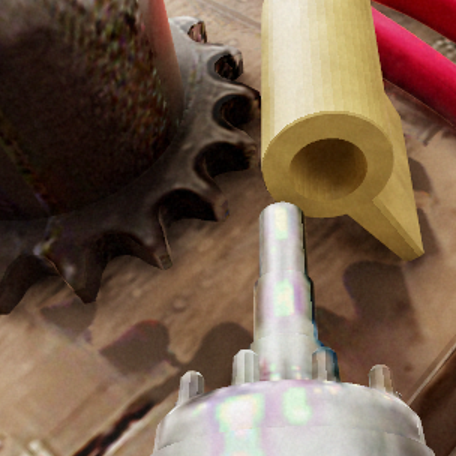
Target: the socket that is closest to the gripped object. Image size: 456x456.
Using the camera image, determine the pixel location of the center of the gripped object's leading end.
(282, 216)
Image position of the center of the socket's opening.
(327, 172)
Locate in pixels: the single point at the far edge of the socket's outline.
(327, 201)
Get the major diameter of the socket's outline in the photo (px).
80
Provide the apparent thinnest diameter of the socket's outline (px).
62
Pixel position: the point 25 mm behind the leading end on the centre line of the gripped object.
(284, 302)
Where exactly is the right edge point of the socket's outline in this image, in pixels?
(367, 169)
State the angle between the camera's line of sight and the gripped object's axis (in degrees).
47.1
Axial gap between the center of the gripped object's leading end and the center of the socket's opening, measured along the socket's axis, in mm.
9.8 mm
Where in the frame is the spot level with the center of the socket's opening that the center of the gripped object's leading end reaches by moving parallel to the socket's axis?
(281, 186)
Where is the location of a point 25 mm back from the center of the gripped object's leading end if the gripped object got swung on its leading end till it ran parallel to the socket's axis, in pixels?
(284, 302)
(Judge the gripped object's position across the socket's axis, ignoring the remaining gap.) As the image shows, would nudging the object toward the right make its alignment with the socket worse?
No
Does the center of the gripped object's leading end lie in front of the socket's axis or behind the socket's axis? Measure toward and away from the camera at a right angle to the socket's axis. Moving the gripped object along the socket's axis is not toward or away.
behind
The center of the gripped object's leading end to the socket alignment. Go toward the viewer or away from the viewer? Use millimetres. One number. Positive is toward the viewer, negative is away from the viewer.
3.6
